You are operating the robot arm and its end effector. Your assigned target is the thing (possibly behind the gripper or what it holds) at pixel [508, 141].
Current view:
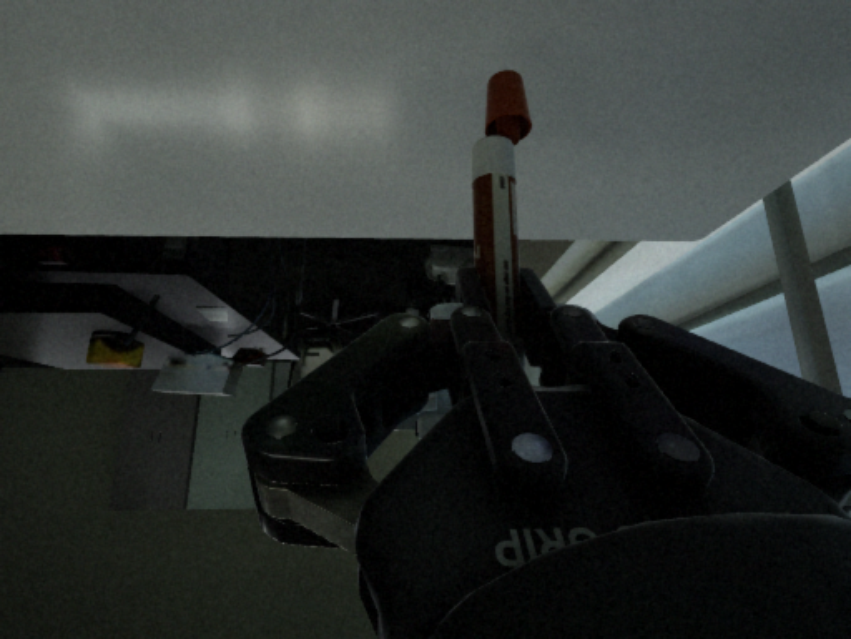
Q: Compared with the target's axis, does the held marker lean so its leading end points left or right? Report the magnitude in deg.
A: 1.1° right
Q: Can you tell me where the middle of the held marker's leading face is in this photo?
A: [492, 148]
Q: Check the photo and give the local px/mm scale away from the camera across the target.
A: 1.6
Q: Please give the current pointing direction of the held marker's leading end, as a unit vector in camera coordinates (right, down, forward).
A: [0.01, -0.96, 0.26]
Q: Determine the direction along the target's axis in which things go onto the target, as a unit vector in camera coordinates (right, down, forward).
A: [-0.01, -0.96, 0.26]
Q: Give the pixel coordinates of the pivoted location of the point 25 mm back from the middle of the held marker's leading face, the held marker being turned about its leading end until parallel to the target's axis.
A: [495, 203]
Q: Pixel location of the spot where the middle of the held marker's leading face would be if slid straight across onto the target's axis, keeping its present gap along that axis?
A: [509, 146]
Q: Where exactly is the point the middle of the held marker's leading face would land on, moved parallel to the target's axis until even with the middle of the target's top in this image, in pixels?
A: [492, 143]
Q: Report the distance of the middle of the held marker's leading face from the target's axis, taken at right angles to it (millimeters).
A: 6.8
